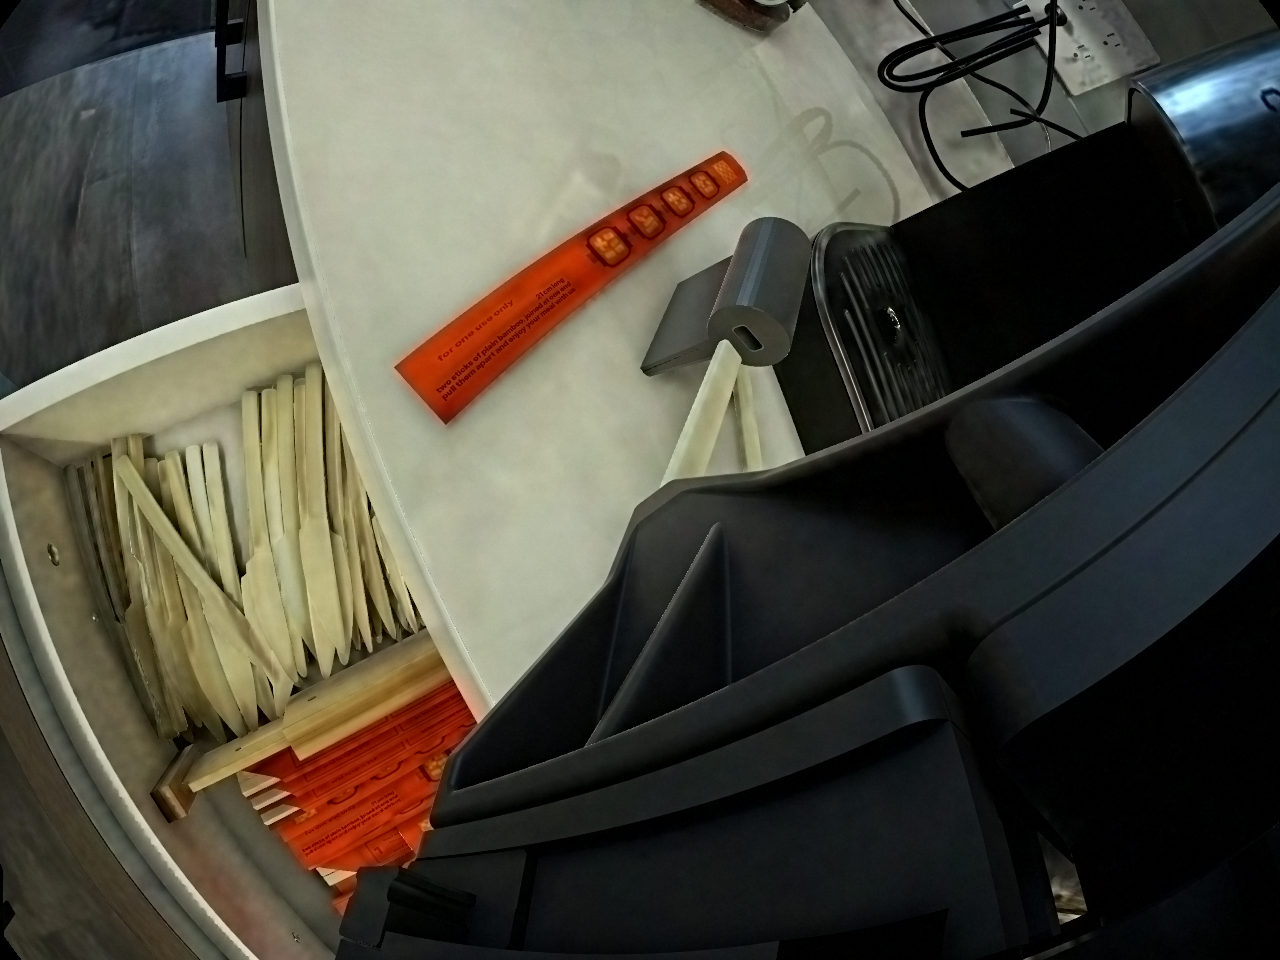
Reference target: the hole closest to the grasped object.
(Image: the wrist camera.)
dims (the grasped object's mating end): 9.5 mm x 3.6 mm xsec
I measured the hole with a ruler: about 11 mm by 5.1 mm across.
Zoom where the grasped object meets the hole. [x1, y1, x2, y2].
[590, 230, 790, 430]
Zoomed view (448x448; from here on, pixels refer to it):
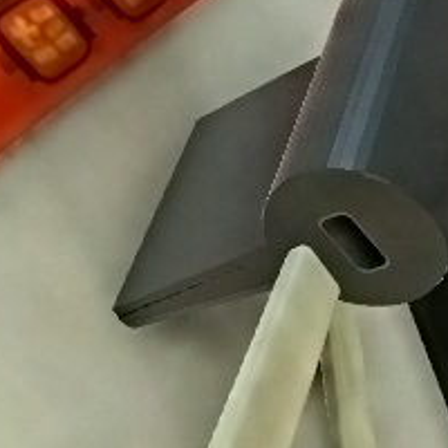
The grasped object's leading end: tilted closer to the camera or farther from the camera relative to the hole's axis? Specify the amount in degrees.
15 deg farther
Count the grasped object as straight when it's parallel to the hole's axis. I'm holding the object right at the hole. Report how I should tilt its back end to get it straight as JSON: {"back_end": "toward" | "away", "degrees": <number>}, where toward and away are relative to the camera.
{"back_end": "away", "degrees": 15}
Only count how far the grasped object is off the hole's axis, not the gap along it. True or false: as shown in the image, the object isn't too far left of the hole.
False
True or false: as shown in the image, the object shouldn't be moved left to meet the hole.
True
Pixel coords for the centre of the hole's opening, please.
(354, 242)
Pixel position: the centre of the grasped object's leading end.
(316, 266)
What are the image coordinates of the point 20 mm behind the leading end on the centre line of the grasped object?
(285, 352)
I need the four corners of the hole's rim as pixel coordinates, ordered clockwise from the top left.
(317, 222), (346, 212), (390, 263), (361, 272)
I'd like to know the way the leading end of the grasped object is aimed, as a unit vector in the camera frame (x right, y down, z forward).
[0.32, -0.71, 0.63]
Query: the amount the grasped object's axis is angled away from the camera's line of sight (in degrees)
34
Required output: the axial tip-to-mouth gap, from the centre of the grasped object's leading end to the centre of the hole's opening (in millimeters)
8
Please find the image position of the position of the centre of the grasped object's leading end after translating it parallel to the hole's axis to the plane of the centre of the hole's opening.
(329, 226)
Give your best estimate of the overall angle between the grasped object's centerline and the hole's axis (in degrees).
15
